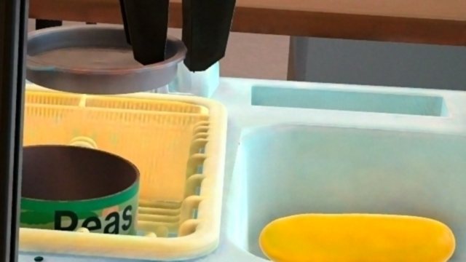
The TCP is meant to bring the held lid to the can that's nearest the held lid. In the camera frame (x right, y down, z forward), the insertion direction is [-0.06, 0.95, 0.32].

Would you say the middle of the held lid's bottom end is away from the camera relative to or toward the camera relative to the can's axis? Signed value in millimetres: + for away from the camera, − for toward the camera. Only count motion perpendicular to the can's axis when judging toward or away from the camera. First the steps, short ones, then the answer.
Bottom at (99, 72), can at (57, 172)
Gap along the axis ≈ 41.4 mm
Pushed straight in, it lands at (95, 175)
Its miss has a component of 1.9 px toward the camera
Scale that way ≈ 0.89 px/mm
Offset = 1.9 / 0.89 = 2.1 mm
Answer: -2.1
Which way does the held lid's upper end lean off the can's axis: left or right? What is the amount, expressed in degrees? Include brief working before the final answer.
Bottom at (99, 72)
10 mm back along its center line: (99, 46)
If it were straight, that would be at (100, 46)
The difference has a component of 0.6 px left
At about 2.67 px/mm, that's 0.6 / 2.67 = 0.2 mm
Its upper end leans asin(0.2 / 10) = 1° that way, so its bottom points right
Answer: left, 1°
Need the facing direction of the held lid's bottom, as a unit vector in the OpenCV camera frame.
[-0.04, 0.95, 0.31]
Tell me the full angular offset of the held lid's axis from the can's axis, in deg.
1°
